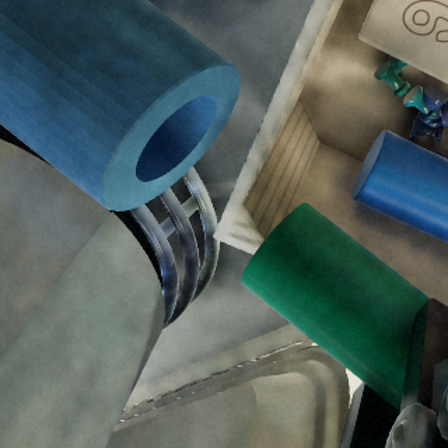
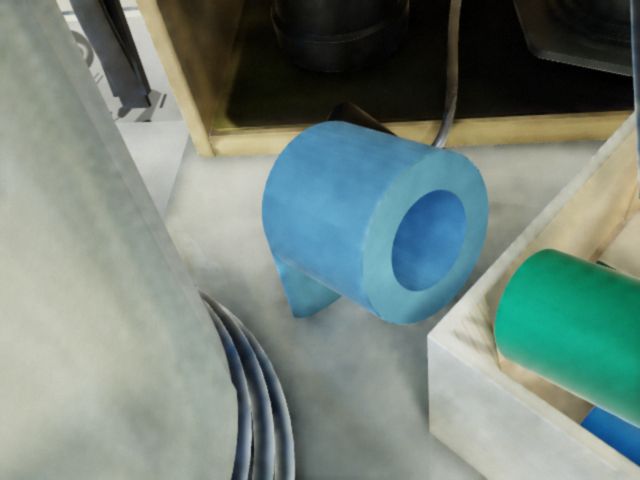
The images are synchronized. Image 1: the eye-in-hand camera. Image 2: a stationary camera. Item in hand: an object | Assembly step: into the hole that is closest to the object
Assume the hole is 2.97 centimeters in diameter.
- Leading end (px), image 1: (273, 240)
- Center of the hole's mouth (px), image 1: (178, 138)
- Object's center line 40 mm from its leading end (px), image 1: (389, 332)
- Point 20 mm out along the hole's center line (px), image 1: (234, 182)
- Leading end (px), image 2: (531, 304)
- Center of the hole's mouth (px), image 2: (430, 241)
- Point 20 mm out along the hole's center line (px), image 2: (488, 265)
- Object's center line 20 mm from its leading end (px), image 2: (613, 340)
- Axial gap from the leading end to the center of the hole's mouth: 38 mm
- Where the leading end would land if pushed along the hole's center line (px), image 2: (412, 251)
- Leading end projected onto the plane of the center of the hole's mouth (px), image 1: (167, 158)
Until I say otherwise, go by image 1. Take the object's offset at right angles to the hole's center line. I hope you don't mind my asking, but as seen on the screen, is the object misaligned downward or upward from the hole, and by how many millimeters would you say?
Downward, 6 mm
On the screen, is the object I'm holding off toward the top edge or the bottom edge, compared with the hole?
bottom
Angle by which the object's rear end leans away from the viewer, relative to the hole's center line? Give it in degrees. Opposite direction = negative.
-1.0
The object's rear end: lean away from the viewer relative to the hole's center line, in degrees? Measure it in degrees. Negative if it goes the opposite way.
-1.0
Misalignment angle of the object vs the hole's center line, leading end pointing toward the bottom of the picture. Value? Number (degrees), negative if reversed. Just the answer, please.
-0.4
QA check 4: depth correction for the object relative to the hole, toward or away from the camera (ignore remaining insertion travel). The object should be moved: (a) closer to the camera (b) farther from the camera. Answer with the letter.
a
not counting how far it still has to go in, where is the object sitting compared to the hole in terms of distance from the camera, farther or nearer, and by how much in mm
farther, 4 mm
